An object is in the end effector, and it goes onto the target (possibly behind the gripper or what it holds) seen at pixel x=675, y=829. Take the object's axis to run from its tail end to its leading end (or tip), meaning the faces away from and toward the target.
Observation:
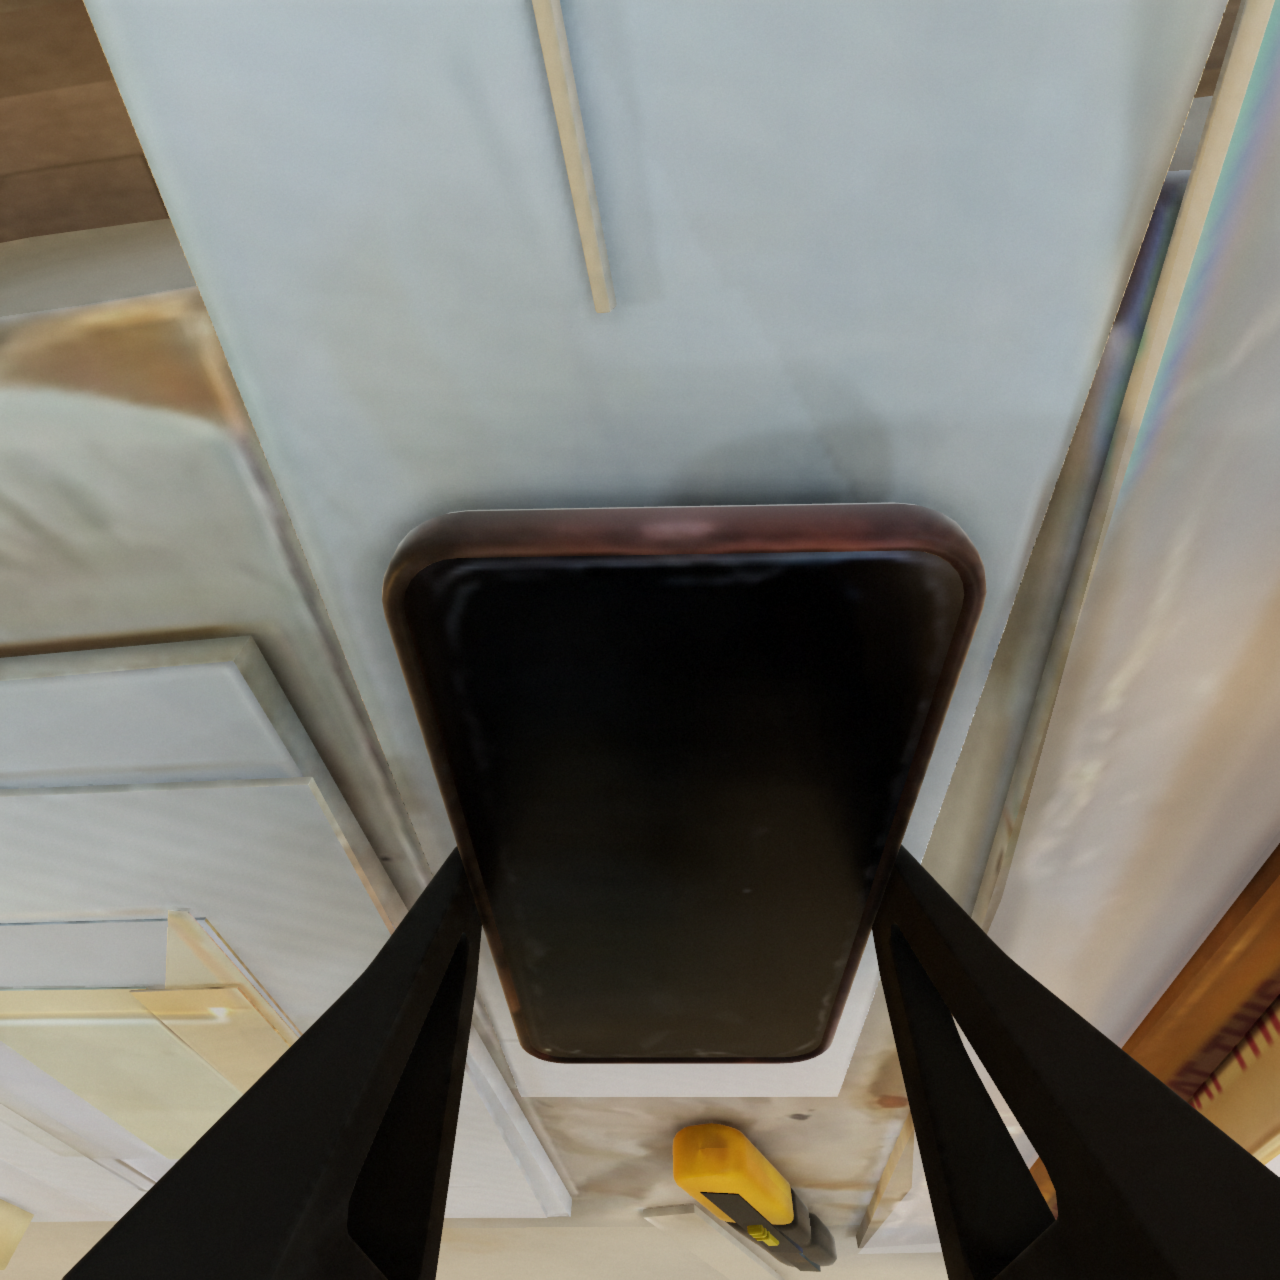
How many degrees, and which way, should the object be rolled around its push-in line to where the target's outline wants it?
2° counterclockwise.
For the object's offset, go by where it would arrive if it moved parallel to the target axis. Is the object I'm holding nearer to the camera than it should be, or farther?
It's nearer than it should be.
